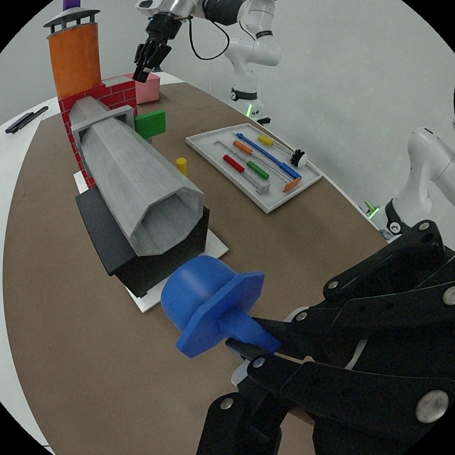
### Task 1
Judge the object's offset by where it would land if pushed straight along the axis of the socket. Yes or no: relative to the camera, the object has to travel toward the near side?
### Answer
Yes
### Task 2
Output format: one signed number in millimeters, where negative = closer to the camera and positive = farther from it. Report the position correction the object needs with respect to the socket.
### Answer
-9.0
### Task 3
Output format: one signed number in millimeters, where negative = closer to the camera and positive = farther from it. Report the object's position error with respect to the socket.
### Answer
9.0
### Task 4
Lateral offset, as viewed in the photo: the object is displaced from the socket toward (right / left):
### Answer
Left
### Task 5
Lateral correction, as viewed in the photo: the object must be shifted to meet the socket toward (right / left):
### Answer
Right
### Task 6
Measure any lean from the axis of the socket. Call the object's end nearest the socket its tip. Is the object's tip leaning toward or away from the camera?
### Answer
It's leaning away from the camera.
